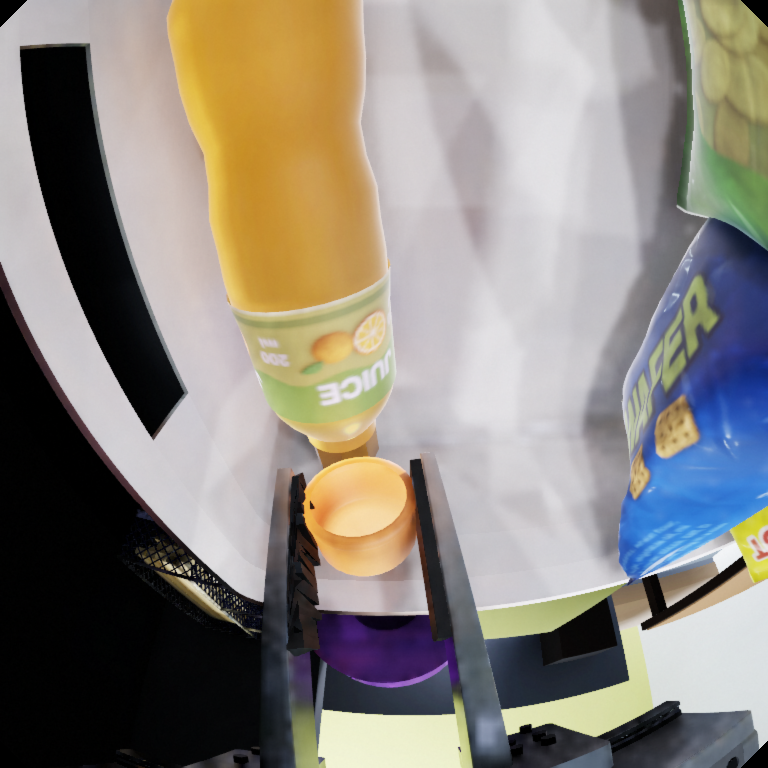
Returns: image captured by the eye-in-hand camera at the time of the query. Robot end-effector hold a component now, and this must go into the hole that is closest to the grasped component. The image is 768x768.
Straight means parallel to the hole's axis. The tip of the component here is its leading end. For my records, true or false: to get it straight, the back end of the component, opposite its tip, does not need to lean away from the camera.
True

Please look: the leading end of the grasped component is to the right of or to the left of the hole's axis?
Left

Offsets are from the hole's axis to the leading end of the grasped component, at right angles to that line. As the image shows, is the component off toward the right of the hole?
No

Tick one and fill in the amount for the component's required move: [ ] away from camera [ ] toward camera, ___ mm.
Toward camera, 2.2 mm

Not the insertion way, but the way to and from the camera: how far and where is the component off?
2.2 mm too far from the camera
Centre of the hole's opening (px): (385, 595)
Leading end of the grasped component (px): (367, 535)
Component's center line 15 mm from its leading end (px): (359, 505)
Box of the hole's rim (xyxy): [347, 562, 423, 630]
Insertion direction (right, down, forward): [0.08, 0.78, 0.62]
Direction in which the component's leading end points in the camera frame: [0.11, 0.84, 0.53]
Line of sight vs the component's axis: 35°
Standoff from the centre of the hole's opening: 53.4 mm
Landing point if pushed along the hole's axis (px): (382, 591)
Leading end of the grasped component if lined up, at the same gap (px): (371, 541)
